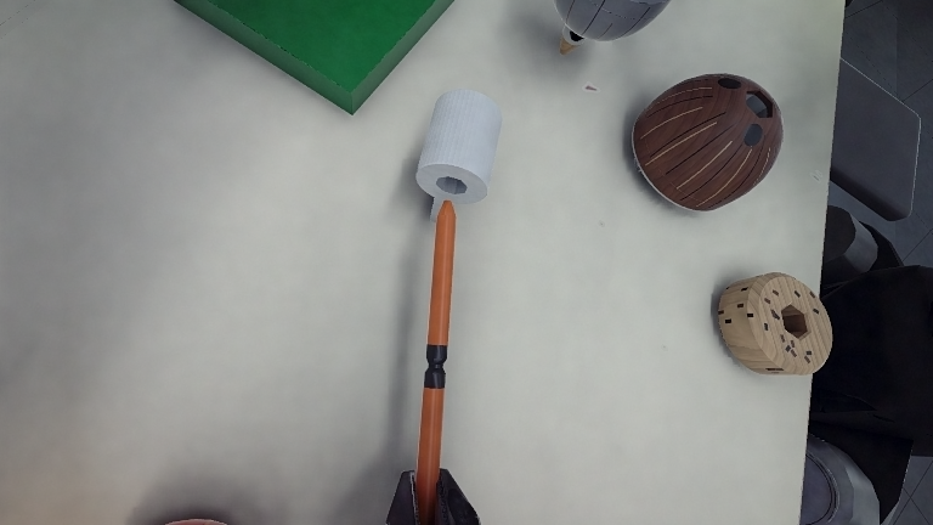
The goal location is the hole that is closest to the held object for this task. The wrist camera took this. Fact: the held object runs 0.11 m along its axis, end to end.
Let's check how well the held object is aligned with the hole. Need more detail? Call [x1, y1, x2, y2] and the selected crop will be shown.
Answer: [360, 130, 520, 290]
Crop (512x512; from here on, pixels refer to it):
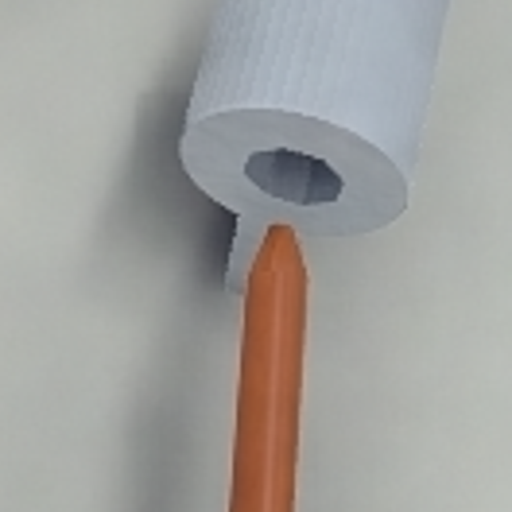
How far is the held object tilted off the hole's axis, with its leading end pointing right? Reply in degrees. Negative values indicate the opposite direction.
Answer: -9
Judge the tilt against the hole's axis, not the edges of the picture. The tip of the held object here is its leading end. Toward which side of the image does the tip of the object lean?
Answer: Left
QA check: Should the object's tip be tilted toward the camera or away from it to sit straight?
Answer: The tip should be tilted 6° away from the camera.
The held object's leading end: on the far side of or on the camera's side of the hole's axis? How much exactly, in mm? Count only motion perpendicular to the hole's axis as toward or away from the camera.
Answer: 6.4 mm to the camera's side
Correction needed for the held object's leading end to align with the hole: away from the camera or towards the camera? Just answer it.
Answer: Away
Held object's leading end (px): [280, 227]
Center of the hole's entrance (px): [293, 177]
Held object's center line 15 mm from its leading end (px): [271, 361]
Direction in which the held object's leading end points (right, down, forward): [0.06, -0.98, 0.20]
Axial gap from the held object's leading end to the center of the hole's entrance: 9.9 mm
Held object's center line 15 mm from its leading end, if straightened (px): [250, 353]
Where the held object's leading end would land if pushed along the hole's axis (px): [299, 149]
